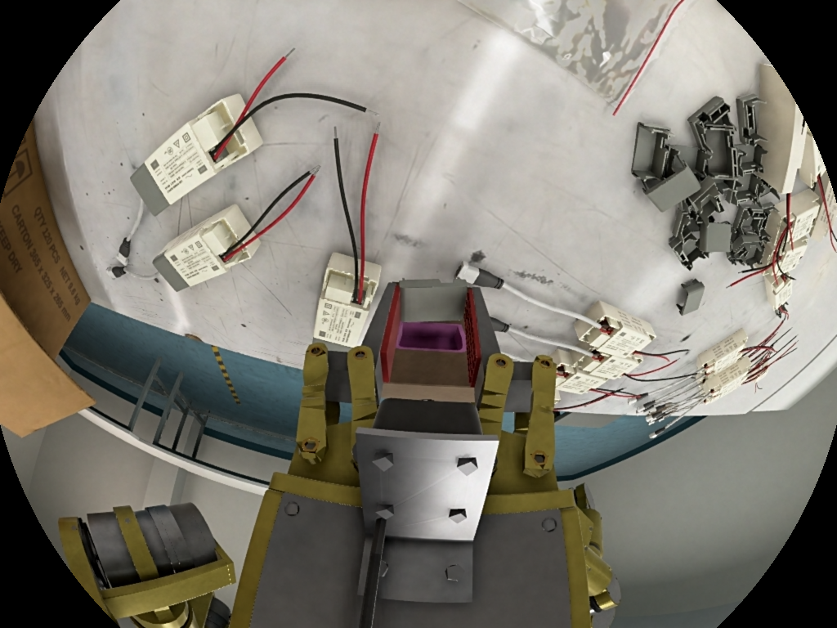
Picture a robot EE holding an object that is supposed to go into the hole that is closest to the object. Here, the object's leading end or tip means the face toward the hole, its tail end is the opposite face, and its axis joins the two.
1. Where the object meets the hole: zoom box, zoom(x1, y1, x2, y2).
zoom(370, 240, 500, 370)
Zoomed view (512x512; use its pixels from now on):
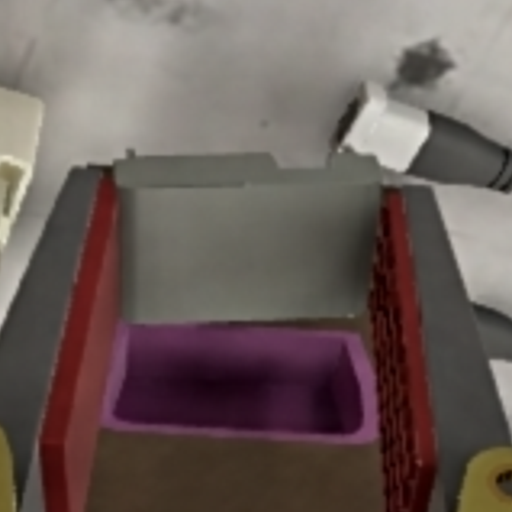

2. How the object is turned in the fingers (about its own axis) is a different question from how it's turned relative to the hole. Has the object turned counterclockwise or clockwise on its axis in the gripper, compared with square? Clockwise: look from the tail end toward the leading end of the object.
counterclockwise
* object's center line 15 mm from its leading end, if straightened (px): (250, 222)
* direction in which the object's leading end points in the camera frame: [-0.02, 0.81, 0.59]

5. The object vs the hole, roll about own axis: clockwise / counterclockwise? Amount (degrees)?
5° counterclockwise

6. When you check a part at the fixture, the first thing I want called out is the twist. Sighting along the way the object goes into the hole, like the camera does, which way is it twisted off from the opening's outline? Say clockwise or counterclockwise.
counterclockwise

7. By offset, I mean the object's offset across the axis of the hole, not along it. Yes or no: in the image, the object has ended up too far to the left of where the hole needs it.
Yes
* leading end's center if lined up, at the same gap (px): (252, 291)

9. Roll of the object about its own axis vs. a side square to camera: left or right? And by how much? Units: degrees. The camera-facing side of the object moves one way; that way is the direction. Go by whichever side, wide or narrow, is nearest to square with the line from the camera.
8° right
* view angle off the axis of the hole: 38°
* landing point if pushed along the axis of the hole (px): (225, 376)
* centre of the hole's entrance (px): (237, 379)

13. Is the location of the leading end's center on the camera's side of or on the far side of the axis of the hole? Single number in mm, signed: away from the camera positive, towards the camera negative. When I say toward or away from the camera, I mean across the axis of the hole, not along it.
0.1
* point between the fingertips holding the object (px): (248, 246)
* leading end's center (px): (239, 289)

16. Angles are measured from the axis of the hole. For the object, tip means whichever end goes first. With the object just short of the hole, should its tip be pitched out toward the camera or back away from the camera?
Back away from the camera

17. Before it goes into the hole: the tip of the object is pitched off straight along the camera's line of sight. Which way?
Toward the lens
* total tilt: 12°
